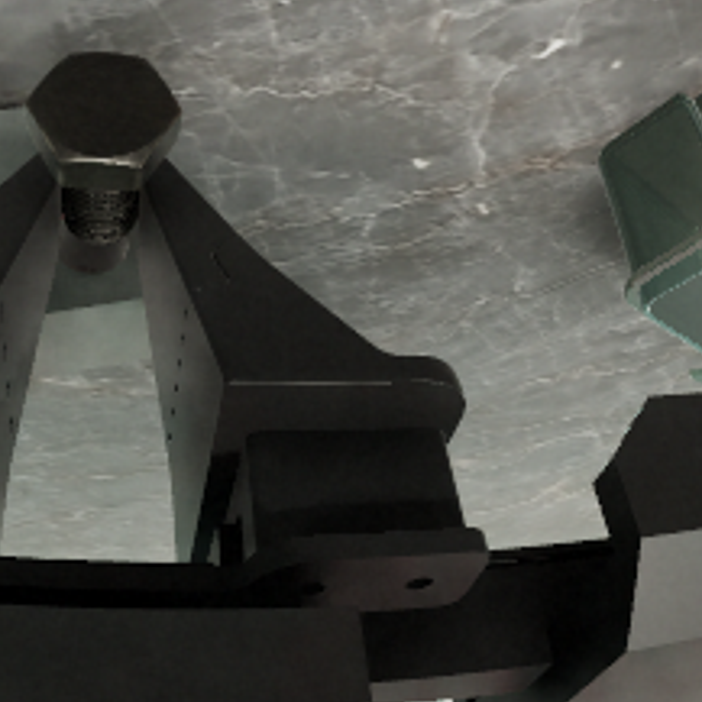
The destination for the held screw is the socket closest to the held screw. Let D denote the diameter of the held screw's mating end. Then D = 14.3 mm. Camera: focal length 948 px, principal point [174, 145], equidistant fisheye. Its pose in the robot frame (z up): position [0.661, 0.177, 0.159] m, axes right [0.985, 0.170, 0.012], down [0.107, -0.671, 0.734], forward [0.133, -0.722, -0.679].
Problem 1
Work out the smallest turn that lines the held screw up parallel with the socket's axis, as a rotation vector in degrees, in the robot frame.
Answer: [-7, 0, -5]
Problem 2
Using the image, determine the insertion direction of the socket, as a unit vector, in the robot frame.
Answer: [0.00, -1.00, 0.00]
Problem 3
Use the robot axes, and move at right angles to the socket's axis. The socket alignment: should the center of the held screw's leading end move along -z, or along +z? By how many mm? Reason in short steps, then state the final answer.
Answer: Move right ≈ -1.1 mm, along [1.00, 0.00, 0.10]
Move farther from the camera ≈ 7.8 mm, along [0.10, 0.00, -1.00]
z: -1.1 × 0.1 + 7.8 × -1.0 = -7.9 mm
So: -z, 7.9 mm
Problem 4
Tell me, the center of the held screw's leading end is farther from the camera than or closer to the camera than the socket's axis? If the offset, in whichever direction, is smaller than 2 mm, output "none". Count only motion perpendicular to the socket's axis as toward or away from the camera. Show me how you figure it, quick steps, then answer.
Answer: Leading end at [100, 215], socket at [89, 241]
Gap along the axis ≈ 18.8 mm
Pushed straight in, it lands at [89, 273]
Its miss has a component of 31.0 px closer to the camera
Scale that way ≈ 3.97 px/mm
Offset = 31.0 / 3.97 = 7.8 mm
So: Closer
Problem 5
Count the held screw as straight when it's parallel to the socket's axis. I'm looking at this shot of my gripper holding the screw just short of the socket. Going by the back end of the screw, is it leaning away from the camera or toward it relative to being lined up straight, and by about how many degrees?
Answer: Toward the camera, 8°
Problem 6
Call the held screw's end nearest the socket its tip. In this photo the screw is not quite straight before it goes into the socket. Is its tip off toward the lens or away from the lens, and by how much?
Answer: Away from the lens, 8°
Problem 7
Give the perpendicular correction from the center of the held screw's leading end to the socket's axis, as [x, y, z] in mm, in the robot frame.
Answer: [-0.3, 0.0, -7.9]
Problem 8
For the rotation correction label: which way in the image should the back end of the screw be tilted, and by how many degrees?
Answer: Right, 4°
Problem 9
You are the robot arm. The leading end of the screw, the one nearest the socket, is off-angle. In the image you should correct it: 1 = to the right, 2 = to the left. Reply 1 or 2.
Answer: 2
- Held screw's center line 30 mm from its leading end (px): [103, 117]
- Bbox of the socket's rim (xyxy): [51, 211, 128, 273]
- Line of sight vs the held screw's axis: 31°
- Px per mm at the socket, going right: 4.9
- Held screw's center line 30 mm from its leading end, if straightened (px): [120, 101]
